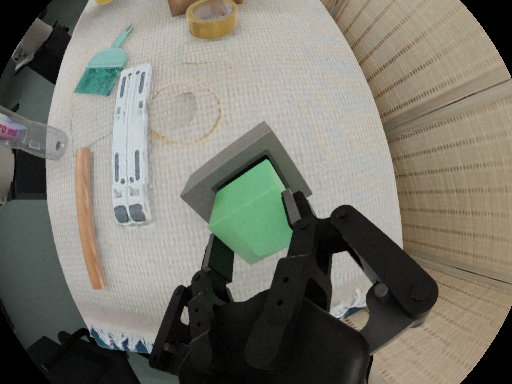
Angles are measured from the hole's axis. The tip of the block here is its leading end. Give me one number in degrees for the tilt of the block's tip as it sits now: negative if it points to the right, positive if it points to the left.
-3°
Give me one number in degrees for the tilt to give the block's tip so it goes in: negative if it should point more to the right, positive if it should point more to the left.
+3°
